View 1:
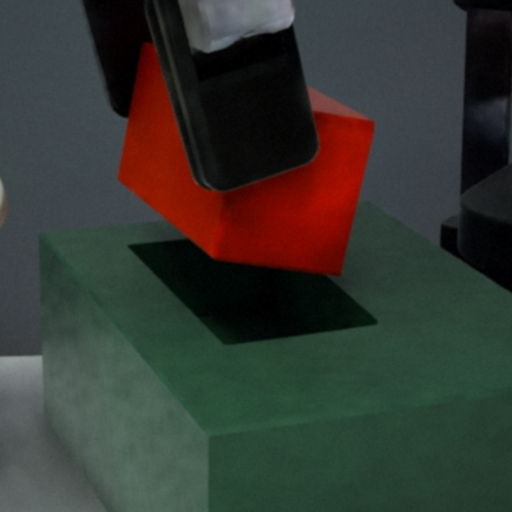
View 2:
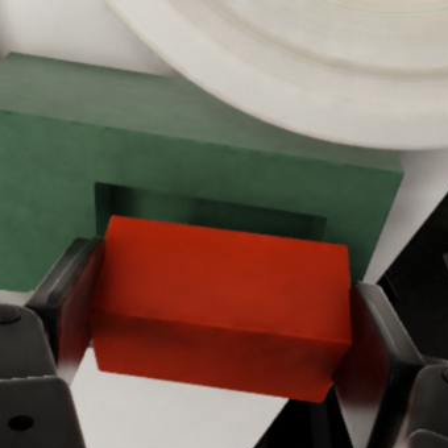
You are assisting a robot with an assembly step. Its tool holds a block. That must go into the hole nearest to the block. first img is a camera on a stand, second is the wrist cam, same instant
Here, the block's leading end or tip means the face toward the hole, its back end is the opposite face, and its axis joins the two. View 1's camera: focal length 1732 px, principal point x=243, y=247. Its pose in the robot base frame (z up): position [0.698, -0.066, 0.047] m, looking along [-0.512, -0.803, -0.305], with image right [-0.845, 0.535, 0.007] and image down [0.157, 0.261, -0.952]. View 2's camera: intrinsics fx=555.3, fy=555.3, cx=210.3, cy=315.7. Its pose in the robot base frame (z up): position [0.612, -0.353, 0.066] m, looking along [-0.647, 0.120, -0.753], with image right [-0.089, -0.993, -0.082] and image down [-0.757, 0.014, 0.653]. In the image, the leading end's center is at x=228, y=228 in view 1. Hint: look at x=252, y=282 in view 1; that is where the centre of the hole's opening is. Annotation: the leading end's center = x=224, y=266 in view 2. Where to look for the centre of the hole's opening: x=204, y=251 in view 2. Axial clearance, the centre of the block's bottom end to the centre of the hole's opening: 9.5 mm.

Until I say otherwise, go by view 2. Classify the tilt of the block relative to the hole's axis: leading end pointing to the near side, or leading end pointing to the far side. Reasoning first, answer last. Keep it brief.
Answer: Leading end at x=224, y=266
20 mm back along its center line: x=216, y=329
If it were straight, that would be at x=218, y=316
The difference has a component of 14.5 px to the far side
At about 3.14 px/mm, that's 14.5 / 3.14 = 4.6 mm
Its back end leans asin(4.6 / 20) = 13° that way, so its leading end points to the near side
Final answer: Near side
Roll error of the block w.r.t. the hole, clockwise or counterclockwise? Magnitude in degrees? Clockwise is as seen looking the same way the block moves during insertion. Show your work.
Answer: Across its leading end, its midline runs from x=115, y=251 to x=332, y=280
Matched to the hole, that would run from x=115, y=250 to x=331, y=282
So it's rolled about 1° counterclockwise
Final answer: Counterclockwise, 1°
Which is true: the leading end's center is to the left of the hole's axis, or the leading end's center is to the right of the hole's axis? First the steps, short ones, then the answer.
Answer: Leading end at x=224, y=266, hole at x=204, y=251
Gap along the axis ≈ 9.5 mm
Pushed straight in, it lands at x=226, y=246
Its miss has a component of 21.0 px right
Scale that way ≈ 3.62 px/mm
Offset = 21.0 / 3.62 = 5.8 mm
Final answer: Right
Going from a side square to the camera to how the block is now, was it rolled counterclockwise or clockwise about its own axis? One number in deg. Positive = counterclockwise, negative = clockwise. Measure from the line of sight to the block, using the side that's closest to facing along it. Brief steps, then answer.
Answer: Across its leading end, its midline runs from x=115, y=251 to x=332, y=280
Square to the camera, that would run from x=115, y=253 to x=332, y=278
So it's rolled about 1° clockwise
Final answer: -1
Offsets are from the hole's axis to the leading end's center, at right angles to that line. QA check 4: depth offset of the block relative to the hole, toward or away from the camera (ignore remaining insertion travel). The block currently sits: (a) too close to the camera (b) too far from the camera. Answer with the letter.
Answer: a
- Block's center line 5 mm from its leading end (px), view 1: x=234, y=203
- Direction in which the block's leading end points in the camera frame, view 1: [-0.22, 0.95, 0.22]
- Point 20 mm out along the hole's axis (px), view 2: x=197, y=296
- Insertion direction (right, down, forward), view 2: [0.08, -0.65, 0.75]
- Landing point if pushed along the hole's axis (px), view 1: x=228, y=274
